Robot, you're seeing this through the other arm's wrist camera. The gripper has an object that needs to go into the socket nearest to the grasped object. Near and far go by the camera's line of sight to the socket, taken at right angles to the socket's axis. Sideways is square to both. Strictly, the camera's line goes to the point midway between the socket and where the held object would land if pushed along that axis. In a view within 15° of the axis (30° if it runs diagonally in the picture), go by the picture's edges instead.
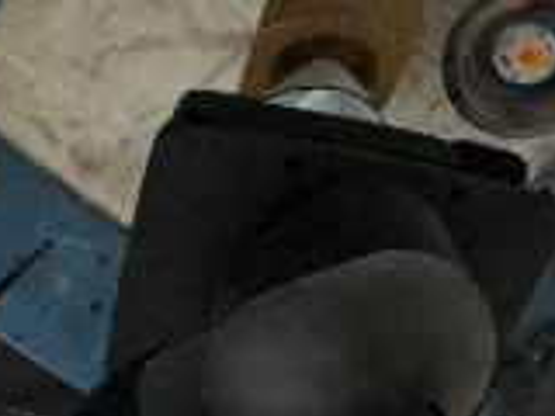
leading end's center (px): (323, 73)
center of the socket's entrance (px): (323, 72)
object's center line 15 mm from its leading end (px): (316, 104)
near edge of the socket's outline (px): (332, 34)
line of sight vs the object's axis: 44.3°
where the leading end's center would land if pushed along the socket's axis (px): (324, 68)
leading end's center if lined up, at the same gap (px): (322, 76)
